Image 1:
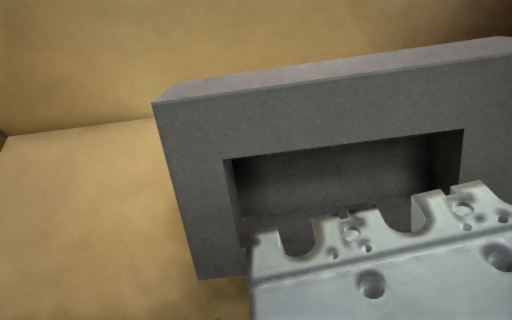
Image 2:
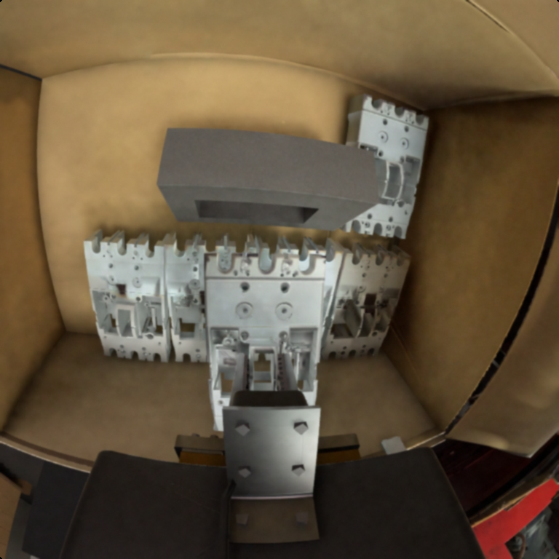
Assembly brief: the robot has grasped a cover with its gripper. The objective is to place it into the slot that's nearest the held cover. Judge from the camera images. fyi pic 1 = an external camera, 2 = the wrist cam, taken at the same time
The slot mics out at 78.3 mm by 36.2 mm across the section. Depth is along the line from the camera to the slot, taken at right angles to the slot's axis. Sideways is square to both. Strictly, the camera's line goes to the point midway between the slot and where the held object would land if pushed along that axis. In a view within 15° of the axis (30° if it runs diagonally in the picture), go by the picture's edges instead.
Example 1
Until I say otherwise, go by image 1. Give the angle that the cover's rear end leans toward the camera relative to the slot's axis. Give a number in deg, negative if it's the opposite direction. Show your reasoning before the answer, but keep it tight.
Leading end at (394, 243)
10 mm back along its center line: (410, 274)
If it were straight, that would be at (410, 268)
The difference has a component of 6.3 px away from the camera
At about 3.15 px/mm, that's 6.3 / 3.15 = 2.0 mm
Its rear end leans asin(2.0 / 10) = 12° that way, so its leading end points toward the camera
So: -12

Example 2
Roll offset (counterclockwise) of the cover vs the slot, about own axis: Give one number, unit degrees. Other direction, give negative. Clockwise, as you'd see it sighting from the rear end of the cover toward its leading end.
7

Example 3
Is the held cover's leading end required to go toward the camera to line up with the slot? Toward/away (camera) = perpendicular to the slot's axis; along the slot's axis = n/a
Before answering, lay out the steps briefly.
Image 1: leading end at (394, 243), slot at (342, 193)
Image 2: leading end at (264, 253), slot at (255, 212)
Let g be the gap along the axis, d the offset away from image 1's camera, and s the offset to the right in image 1
s ≈ 6.3 mm
In image 1 it looks 17.8 mm out along the axis: 0.52 g + 0.85 d - 0.04 s = 17.8
In image 2 it looks 26.8 mm out along the axis: 0.95 g + 0.3 d - 0.09 s = 26.8
Solving: g = 27.4 mm, d = 4.5 mm
So: yes

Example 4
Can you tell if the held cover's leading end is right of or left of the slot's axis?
right
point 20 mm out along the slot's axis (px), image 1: (358, 226)
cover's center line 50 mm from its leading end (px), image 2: (263, 326)
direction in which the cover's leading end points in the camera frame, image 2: [0.03, -0.99, -0.13]
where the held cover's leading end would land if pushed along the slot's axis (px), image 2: (265, 213)
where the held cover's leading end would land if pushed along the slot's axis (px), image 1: (365, 194)

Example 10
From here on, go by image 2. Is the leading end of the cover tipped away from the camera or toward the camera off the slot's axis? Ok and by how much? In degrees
toward, 12°

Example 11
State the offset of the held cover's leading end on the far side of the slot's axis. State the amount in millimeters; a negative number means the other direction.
2.5
